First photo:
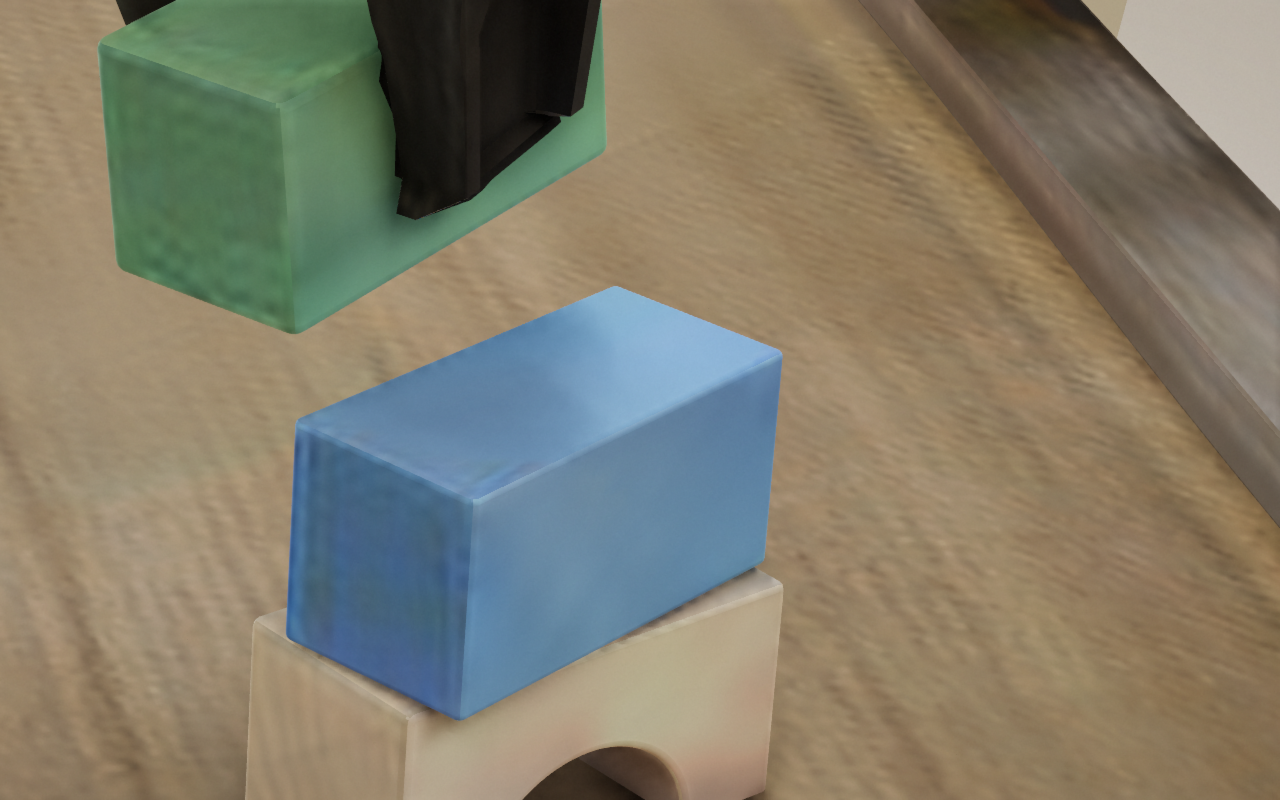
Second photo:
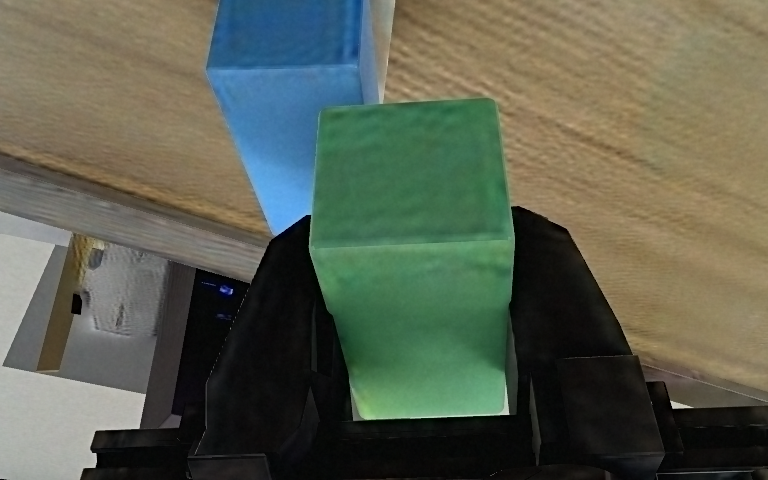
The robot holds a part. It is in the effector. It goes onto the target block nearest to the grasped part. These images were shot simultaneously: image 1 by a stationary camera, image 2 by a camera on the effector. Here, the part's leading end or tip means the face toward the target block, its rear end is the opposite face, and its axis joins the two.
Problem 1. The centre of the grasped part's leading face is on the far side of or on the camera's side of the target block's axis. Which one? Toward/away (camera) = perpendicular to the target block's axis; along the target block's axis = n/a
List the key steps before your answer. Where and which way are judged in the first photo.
The first photo: leading end at (366, 212), target block at (544, 384)
The second photo: leading end at (417, 210), target block at (307, 164)
Let g be the gap along the axis, d the offset away from the first photo's camera, and s the offset to the right in the first photo
s ≈ -22.2 mm
In the first photo it looks 18.8 mm out along the axis: 0.91 g + 0.42 d + 0.01 s = 18.8
In the second photo it looks 21.8 mm across the axis (right is positive): 0.79 d - 0.61 s = 21.8
Solving: g = 16.1 mm, d = 10.5 mm
Answer: far side
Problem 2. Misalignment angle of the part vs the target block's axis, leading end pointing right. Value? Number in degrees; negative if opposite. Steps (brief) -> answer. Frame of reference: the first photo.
Leading end at (366, 212)
20 mm back along its center line: (356, 58)
If it were straight, that would be at (374, 54)
The difference has a component of 17.2 px left
At about 8.62 px/mm, that's 17.2 / 8.62 = 2.0 mm
Its rear end leans asin(2.0 / 20) = 6° that way, so its leading end points right
Answer: 6
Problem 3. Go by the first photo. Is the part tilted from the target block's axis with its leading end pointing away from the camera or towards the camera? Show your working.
If it were straight, the part would be seen about 67° from end-on
It's seen about 63° from end-on
Its rear end leans 67 - 63 = 4° towards the camera, so its leading end points away from the camera
Answer: away
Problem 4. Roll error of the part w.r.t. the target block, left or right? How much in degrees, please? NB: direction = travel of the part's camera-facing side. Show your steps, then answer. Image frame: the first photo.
Across its leading end, its midline runs from (273, 180) to (461, 244)
Matched to the target block, that would run from (274, 180) to (460, 245)
So it's rolled about 1° right
Answer: right, 1°
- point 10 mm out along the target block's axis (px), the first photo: (549, 307)
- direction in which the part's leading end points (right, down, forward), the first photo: [0.03, 0.87, 0.48]
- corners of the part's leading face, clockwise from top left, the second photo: (317, 104), (497, 90), (492, 290), (360, 297)
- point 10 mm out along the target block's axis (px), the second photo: (303, 204)
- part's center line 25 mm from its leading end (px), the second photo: (421, 323)
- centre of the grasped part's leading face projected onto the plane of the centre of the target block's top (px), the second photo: (418, 144)
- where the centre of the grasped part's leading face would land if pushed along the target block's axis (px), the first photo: (359, 335)
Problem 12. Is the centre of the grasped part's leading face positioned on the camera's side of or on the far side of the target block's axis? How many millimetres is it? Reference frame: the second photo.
camera's side, 9.3 mm
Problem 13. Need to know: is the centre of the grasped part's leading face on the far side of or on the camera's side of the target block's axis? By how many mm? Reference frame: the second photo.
camera's side, 9.3 mm
